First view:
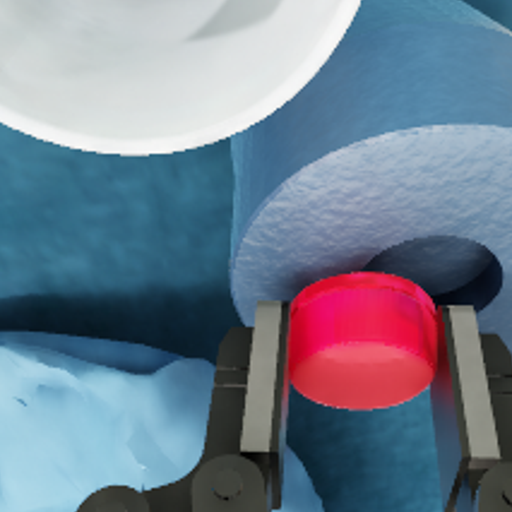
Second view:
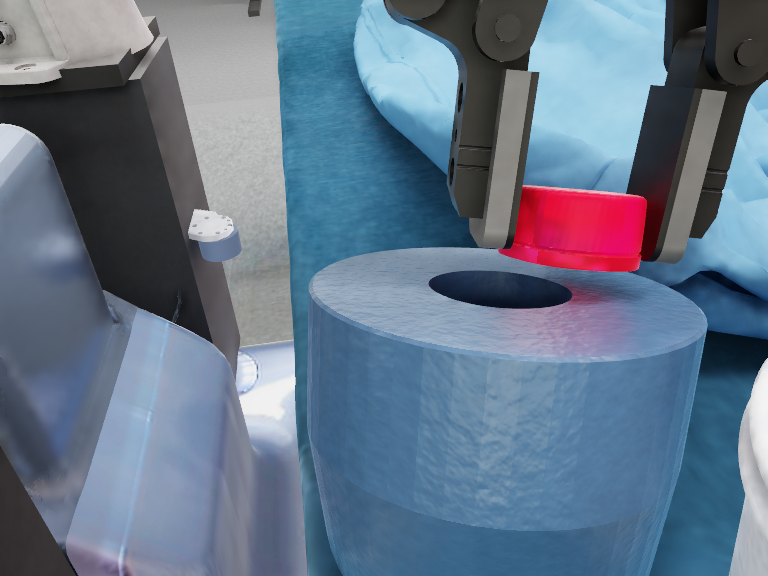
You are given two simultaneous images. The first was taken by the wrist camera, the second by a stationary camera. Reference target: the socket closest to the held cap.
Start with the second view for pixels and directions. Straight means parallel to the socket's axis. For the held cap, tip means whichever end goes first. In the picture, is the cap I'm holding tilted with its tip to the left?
Yes
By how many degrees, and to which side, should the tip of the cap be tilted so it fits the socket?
2° to the right
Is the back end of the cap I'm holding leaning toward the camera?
No.
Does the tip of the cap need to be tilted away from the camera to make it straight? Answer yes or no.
yes
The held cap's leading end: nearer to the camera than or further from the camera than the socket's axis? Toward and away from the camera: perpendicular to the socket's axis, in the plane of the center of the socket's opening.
further
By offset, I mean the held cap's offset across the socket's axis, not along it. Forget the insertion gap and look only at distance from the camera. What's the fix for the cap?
Move it toward the camera.
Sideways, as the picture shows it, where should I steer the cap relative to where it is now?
Further left
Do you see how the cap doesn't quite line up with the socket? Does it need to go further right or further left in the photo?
It needs to go further left.
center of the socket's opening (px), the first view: x=428, y=286
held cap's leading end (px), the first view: x=362, y=314
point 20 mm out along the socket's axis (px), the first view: x=440, y=360
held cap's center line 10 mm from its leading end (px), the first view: x=362, y=354
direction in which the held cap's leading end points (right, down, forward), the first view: [0.03, -0.83, 0.56]
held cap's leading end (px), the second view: x=566, y=260
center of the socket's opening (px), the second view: x=499, y=287
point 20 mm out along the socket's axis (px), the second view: x=507, y=201
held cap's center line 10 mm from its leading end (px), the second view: x=573, y=217
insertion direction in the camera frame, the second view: [-0.04, 0.96, 0.27]
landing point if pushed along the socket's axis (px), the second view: x=563, y=288
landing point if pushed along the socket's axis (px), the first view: x=360, y=289
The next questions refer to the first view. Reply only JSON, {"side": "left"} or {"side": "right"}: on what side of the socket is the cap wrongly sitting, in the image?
{"side": "left"}
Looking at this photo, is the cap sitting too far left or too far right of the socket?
It's sitting too far left.
